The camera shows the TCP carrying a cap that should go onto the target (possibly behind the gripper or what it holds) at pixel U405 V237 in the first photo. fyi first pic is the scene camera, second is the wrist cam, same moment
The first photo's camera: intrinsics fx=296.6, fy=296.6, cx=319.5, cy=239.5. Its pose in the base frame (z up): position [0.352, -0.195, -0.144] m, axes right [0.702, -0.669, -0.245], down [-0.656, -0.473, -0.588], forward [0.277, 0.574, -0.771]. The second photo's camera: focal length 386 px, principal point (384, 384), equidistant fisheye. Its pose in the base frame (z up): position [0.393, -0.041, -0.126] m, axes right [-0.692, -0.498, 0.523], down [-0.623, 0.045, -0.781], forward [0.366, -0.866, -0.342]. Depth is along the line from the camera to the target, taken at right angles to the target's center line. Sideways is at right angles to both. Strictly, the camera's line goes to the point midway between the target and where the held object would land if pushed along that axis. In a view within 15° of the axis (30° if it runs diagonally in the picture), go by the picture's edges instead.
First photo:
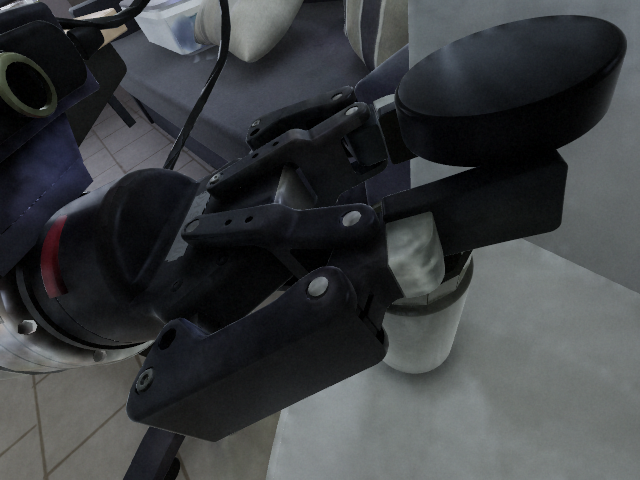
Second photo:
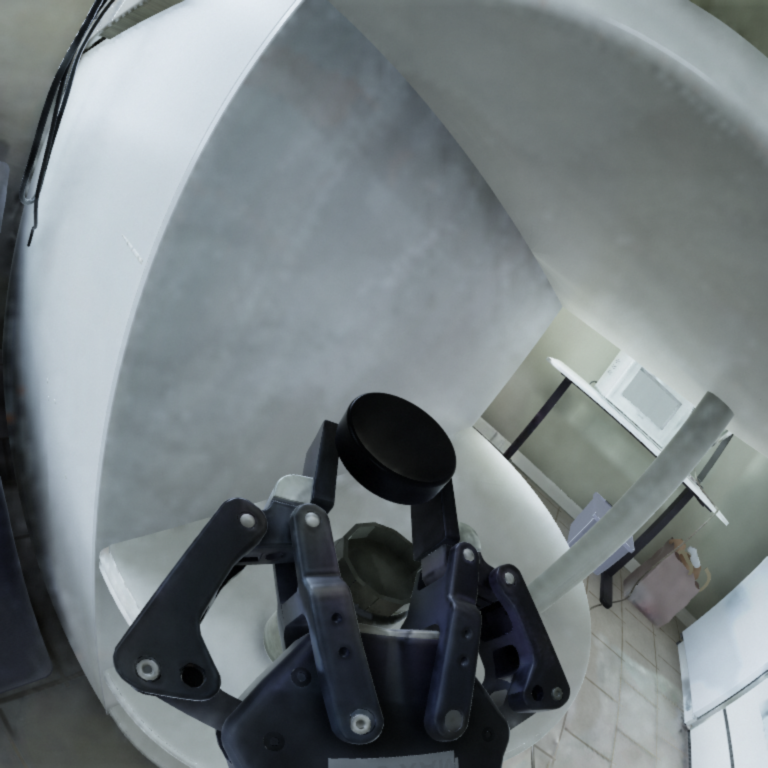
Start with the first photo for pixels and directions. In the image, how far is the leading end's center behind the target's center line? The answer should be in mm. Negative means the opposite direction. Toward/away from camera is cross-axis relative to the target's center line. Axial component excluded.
20.5

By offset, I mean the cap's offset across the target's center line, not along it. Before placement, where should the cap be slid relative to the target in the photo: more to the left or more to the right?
It should be slid more to the left.

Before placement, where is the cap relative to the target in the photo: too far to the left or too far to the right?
It's too far to the right.

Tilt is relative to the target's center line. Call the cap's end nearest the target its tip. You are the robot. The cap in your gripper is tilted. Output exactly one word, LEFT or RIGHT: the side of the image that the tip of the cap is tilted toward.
RIGHT

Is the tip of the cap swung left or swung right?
It's swung right.

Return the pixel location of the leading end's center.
(491, 110)

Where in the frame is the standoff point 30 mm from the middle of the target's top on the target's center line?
(403, 165)

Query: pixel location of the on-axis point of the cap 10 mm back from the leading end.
(491, 71)

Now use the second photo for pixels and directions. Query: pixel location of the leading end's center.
(390, 455)

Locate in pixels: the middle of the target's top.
(388, 561)

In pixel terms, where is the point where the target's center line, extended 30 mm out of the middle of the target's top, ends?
(434, 513)

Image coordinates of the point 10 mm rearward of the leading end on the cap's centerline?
(403, 437)

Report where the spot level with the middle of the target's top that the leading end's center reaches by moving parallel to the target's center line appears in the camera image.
(350, 506)

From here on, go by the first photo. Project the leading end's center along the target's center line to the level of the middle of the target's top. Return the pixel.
(473, 194)
